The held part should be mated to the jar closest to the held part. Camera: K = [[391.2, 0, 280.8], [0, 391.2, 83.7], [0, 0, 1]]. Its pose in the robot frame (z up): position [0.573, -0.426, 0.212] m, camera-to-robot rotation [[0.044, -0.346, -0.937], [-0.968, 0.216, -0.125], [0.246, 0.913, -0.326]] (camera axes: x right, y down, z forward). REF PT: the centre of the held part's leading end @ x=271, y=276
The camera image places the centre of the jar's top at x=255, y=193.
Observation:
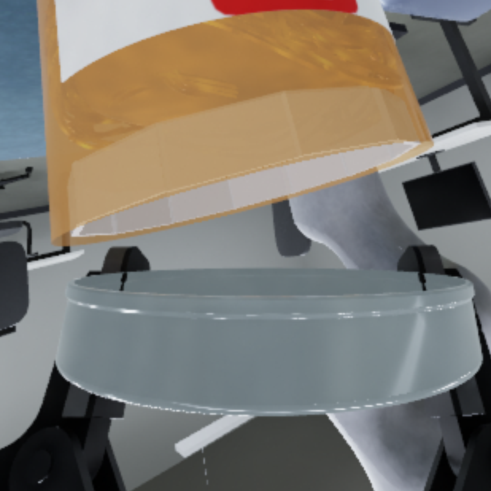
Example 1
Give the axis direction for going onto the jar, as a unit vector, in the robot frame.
[0.00, 0.00, -1.00]

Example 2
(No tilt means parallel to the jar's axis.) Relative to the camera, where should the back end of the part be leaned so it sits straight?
Away from the camera

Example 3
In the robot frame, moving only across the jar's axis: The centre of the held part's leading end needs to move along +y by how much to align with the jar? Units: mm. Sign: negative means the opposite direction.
0

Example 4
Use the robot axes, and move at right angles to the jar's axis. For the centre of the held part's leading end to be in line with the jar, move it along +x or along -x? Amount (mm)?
Can't tell exactly from this view: somewhere between 1 mm +x and 19 mm +x. A closer look or another angle would help.

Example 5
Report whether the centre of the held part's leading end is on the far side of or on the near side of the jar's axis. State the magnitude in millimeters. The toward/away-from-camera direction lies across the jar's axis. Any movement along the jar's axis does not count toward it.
Hard to tell from this view: somewhere between 1 mm to the far side and 19 mm to the far side. I'd look again from closer, or from another side.

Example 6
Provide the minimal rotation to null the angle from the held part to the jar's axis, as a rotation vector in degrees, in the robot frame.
[14, -2, 0]
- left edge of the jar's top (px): x=86, y=236
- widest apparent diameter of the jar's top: 357 px
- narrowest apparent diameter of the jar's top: 34 px
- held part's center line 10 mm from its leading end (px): x=271, y=326
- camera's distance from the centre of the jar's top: 9.5 cm
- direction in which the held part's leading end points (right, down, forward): [0.00, -0.92, 0.39]
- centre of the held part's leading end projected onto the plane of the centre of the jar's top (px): x=254, y=195
